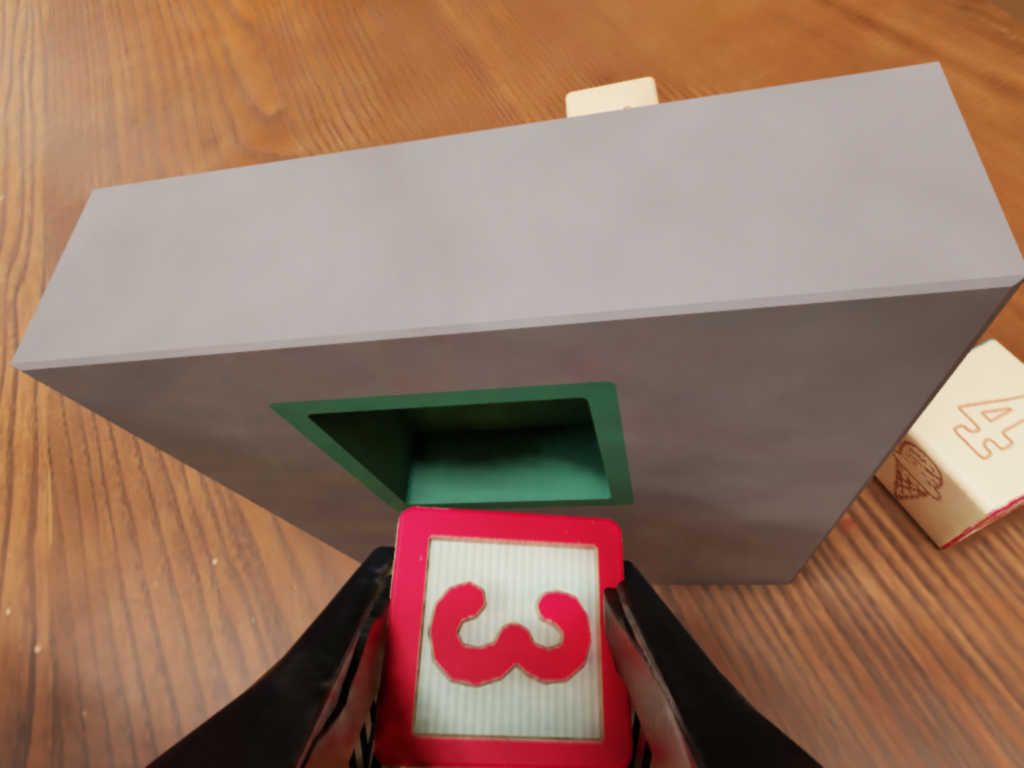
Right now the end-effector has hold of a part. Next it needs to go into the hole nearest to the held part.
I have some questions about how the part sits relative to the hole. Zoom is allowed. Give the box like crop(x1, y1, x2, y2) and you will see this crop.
crop(180, 188, 760, 768)
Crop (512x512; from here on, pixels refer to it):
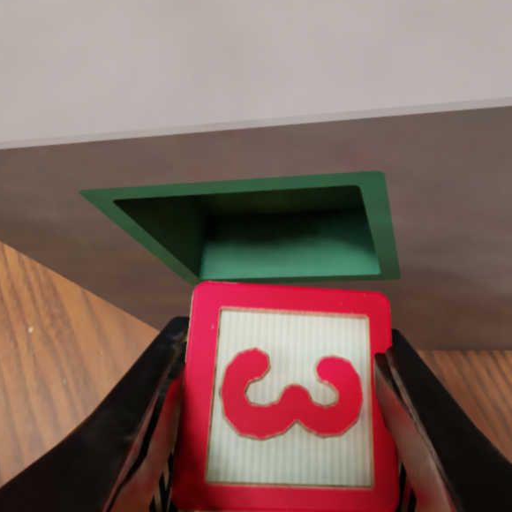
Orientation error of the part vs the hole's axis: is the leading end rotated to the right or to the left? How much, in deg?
left, 0.8°
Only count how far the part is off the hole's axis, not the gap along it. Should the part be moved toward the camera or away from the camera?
toward the camera
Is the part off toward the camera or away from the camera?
away from the camera
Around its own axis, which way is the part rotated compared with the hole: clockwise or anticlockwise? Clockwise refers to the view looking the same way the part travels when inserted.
clockwise
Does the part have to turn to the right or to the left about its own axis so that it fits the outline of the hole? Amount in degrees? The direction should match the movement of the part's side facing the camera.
left, 19.2°
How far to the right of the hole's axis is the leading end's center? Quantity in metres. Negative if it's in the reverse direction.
0.0040
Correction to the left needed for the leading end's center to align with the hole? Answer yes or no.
yes
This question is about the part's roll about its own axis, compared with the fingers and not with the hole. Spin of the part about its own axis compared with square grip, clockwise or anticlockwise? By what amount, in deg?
clockwise, 6.3°
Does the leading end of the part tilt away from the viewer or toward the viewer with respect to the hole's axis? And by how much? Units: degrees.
toward, 0.6°
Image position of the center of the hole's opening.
[263, 241]
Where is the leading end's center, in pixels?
[283, 310]
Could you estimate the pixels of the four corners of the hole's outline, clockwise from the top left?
[110, 199], [359, 184], [381, 274], [200, 279]
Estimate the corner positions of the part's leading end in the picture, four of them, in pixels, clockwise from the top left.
[195, 278], [389, 290], [348, 333], [200, 325]
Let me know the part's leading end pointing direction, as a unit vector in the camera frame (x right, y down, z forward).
[0.03, -0.88, 0.47]
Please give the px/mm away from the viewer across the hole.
2.2
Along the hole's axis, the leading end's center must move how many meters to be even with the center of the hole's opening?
0.0080 m
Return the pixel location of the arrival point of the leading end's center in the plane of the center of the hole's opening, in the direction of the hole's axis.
[285, 265]
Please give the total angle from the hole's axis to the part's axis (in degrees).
1.0°
